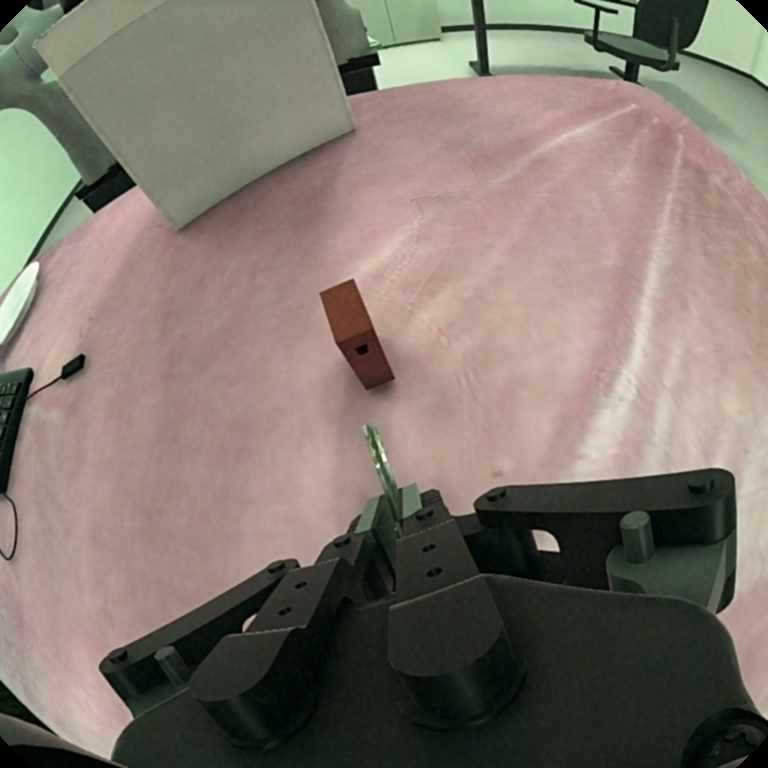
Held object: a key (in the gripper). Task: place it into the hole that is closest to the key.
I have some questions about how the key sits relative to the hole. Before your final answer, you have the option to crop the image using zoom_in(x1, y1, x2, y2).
zoom_in(240, 300, 460, 520)
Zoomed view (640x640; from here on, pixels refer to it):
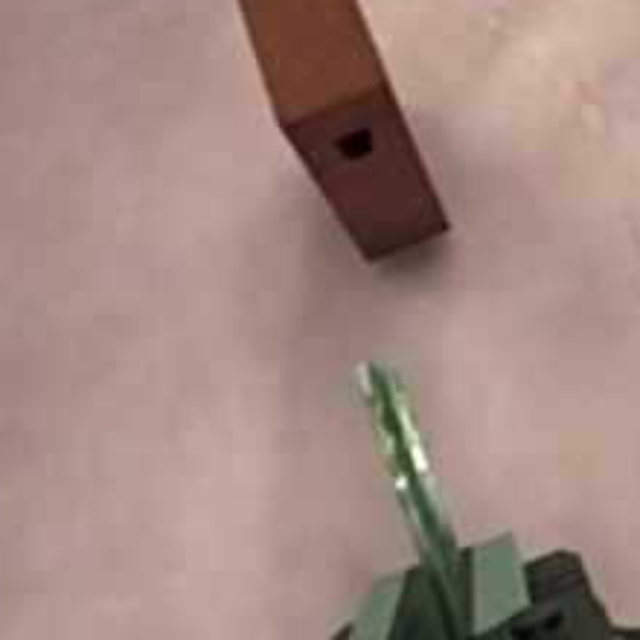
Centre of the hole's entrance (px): [356, 145]
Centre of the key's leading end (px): [373, 361]
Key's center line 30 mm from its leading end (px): [448, 572]
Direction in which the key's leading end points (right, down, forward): [-0.33, -0.87, 0.35]
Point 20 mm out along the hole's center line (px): [399, 261]
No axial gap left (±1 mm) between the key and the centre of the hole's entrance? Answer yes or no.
No
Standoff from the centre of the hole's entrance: 31.6 mm
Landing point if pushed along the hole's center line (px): [308, 171]
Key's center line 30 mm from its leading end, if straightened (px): [448, 570]
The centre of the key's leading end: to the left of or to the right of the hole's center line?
Left
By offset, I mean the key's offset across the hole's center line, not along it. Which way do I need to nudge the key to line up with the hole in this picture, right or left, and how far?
Right, 7.9 mm
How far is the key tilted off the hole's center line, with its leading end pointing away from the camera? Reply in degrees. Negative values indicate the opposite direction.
-5
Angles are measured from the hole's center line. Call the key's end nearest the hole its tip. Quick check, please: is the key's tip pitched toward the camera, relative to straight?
Yes
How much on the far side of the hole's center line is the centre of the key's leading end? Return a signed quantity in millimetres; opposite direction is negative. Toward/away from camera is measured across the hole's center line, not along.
2.4
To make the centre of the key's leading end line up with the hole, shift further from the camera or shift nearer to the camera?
Nearer
